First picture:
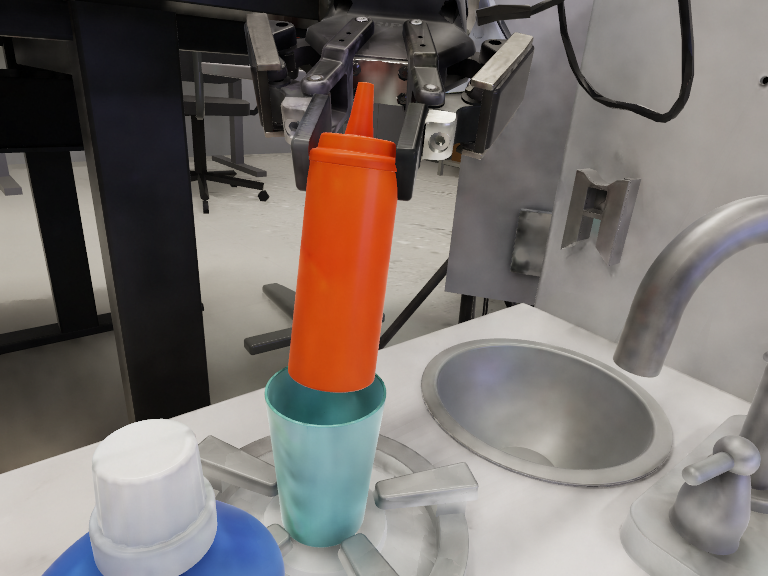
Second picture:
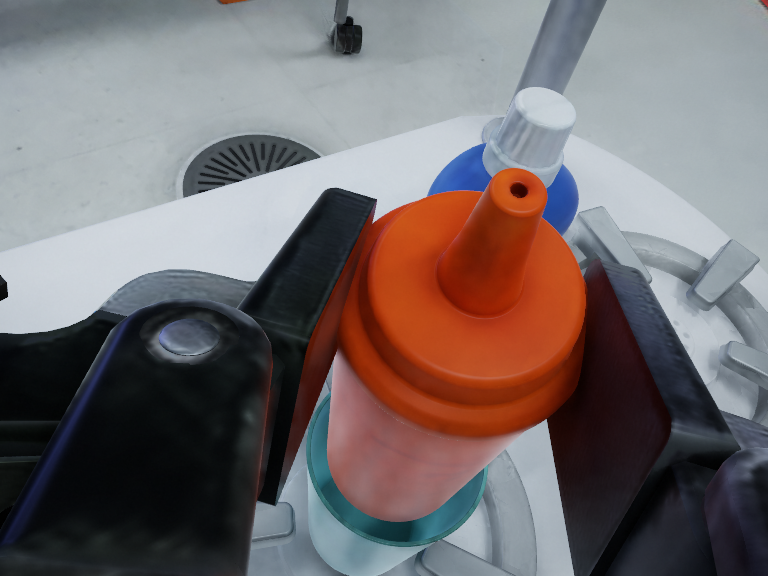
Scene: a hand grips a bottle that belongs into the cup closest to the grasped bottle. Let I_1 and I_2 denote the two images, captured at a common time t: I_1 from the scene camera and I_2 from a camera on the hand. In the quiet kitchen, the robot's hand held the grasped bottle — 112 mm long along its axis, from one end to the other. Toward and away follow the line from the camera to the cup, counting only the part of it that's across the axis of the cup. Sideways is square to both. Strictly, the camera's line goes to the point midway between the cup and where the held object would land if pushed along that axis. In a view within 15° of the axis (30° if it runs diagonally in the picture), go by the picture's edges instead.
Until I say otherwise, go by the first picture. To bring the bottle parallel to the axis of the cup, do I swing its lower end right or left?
Right
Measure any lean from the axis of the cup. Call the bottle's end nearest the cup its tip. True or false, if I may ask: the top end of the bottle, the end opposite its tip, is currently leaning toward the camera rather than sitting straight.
False
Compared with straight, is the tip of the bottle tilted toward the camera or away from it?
The tip is tilted 9° toward the camera.
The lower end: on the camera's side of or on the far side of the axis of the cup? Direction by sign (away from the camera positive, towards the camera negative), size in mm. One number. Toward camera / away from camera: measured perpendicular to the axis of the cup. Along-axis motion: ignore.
2
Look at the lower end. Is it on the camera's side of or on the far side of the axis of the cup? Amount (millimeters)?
Far side, 2 mm
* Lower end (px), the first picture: [331, 374]
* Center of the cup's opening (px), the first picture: [326, 389]
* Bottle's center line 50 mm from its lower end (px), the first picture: [345, 253]
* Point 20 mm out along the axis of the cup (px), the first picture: [327, 345]
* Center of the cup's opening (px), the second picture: [399, 449]
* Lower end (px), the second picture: [395, 449]
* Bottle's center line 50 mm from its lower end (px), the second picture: [425, 388]
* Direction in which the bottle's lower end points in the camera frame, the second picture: [-0.09, 0.45, 0.89]
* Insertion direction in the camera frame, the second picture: [-0.17, 0.58, 0.80]
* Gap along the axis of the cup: 5 mm
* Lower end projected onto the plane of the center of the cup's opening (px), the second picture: [392, 457]
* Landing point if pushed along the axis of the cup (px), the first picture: [331, 385]
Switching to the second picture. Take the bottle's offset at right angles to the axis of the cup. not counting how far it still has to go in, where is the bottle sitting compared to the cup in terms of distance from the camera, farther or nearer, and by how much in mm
nearer, 3 mm
